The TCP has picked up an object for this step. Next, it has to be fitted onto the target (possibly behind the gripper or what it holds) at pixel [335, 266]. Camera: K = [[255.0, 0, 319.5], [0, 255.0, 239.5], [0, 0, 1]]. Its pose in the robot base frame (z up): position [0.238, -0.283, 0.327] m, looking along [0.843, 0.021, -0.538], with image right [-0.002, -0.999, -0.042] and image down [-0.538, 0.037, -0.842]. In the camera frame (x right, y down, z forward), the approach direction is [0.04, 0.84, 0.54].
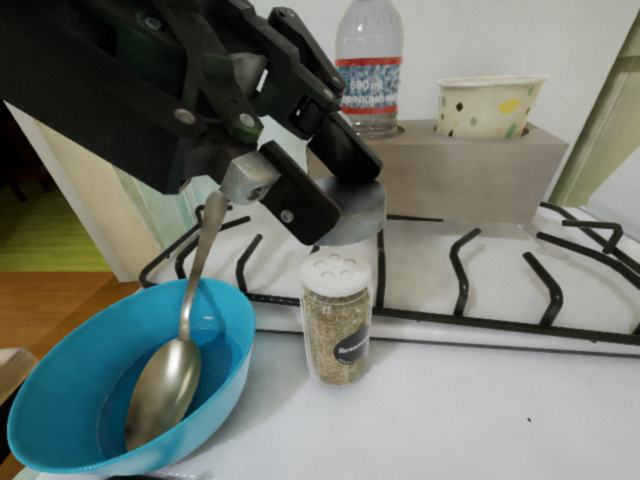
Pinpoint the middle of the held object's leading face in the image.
(338, 219)

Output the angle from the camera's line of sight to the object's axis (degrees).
59

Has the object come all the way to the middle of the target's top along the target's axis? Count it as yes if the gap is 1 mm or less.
No

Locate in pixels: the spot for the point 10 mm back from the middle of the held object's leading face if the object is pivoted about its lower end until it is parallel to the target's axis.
(338, 200)

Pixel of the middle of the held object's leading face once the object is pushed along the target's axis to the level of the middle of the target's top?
(338, 266)

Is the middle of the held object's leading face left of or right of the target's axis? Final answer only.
Right

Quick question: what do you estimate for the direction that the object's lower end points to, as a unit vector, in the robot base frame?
[0.04, -0.09, -1.00]

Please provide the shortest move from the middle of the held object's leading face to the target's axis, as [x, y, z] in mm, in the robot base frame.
[0.4, 1.5, 0.0]

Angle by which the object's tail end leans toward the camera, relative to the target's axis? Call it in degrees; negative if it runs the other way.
3

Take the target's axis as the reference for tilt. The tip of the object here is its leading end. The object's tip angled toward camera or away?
away
